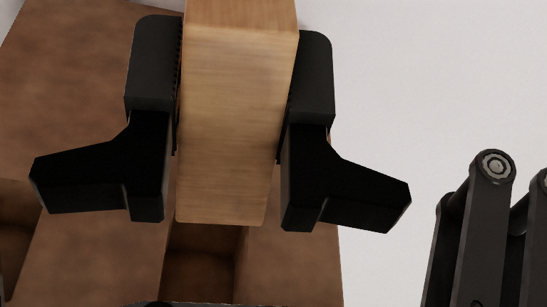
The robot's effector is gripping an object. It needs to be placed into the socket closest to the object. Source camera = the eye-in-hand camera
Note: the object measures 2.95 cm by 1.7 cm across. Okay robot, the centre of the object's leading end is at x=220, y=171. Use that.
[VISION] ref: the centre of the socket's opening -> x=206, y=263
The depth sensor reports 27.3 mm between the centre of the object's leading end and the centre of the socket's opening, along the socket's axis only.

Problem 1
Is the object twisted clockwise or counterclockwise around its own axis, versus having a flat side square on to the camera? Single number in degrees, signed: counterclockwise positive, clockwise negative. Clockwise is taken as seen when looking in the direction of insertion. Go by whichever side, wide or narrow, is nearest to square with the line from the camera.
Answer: 4
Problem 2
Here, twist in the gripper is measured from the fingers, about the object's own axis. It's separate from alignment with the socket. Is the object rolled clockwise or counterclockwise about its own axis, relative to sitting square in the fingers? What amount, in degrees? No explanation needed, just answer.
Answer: 1 degree counterclockwise
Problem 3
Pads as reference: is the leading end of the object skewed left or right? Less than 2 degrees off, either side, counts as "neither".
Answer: neither
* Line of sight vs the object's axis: 44 degrees
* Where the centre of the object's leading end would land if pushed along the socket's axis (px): x=201, y=245
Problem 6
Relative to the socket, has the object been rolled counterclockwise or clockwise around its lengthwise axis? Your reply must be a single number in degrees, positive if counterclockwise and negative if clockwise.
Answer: 3
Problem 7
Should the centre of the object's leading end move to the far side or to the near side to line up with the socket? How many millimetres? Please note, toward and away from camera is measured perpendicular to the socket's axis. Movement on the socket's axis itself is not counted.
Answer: 4.8 mm to the near side
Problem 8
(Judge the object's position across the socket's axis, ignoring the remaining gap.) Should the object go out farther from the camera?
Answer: No
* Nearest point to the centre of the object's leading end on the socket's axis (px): x=226, y=191
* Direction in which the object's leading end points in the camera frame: [-0.14, 0.71, 0.69]
